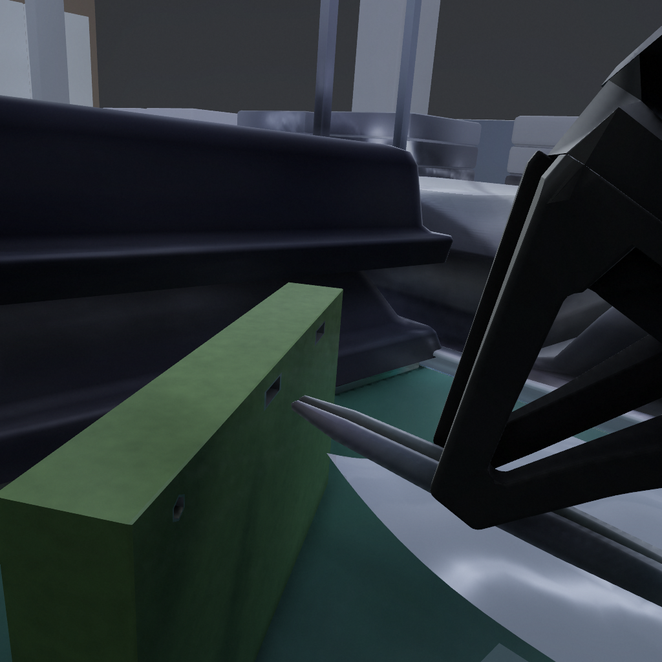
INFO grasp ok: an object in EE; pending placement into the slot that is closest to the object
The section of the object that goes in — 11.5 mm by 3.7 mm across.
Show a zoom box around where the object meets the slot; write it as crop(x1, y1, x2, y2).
crop(220, 280, 470, 530)
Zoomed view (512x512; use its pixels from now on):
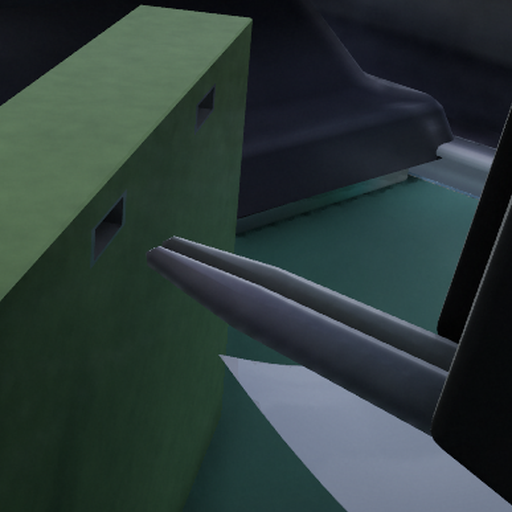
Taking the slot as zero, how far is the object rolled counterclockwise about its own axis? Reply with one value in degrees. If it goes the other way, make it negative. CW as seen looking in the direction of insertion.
-6
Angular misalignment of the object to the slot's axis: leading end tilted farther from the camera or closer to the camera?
closer
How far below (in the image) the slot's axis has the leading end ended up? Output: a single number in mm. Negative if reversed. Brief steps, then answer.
Leading end at (152, 246), slot at (109, 227)
Gap along the axis ≈ 7.1 mm
Pushed straight in, it lands at (100, 238)
Its miss has a component of 12.5 px down in the image
Scale that way ≈ 7.69 px/mm
Offset = 12.5 / 7.69 = 1.6 mm
=> 1.6
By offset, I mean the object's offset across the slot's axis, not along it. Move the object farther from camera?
Yes
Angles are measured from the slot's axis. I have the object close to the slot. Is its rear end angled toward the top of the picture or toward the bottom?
Bottom
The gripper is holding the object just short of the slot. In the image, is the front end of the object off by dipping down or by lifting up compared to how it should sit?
up
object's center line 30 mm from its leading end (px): (367, 349)
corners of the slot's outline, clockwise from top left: (123, 195), (122, 225), (93, 261), (95, 229)
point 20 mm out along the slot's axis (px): (257, 250)
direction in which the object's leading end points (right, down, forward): [-0.90, -0.41, 0.15]
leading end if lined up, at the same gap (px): (160, 235)
